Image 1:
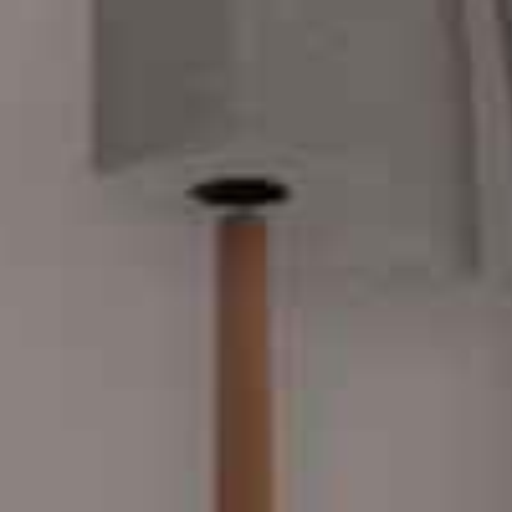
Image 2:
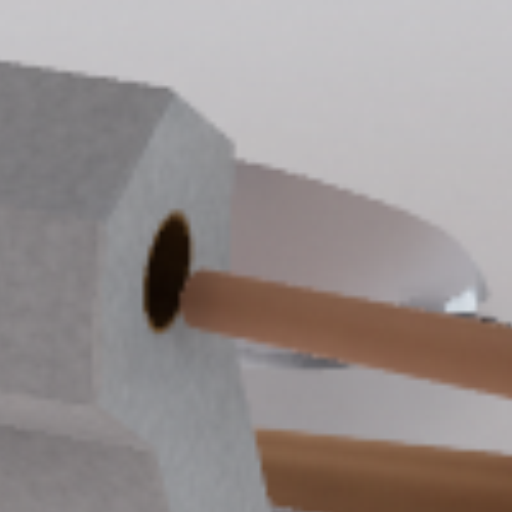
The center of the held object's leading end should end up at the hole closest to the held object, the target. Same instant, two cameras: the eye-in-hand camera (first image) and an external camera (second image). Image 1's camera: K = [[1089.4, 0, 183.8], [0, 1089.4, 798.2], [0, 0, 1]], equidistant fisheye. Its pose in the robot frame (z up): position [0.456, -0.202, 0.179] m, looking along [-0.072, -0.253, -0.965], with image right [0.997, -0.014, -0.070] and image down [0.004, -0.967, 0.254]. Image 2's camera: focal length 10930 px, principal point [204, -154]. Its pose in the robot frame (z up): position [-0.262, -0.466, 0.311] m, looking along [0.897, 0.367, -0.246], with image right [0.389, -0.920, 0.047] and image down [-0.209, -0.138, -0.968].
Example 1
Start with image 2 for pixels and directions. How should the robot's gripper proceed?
Tilt the held object's rear end 2° up in the image, pivoting on its leading end. Move the held object 1.5 mm up in the image. Then guide it straight in.
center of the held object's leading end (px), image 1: [242, 215]
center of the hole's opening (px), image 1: [239, 193]
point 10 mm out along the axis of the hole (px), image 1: [241, 297]
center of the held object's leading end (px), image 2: [188, 296]
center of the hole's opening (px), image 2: [167, 272]
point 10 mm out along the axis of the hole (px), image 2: [292, 293]
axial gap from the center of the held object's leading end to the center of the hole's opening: 1.7 mm
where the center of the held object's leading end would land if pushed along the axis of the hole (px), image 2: [167, 292]
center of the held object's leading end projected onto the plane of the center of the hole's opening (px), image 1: [242, 198]
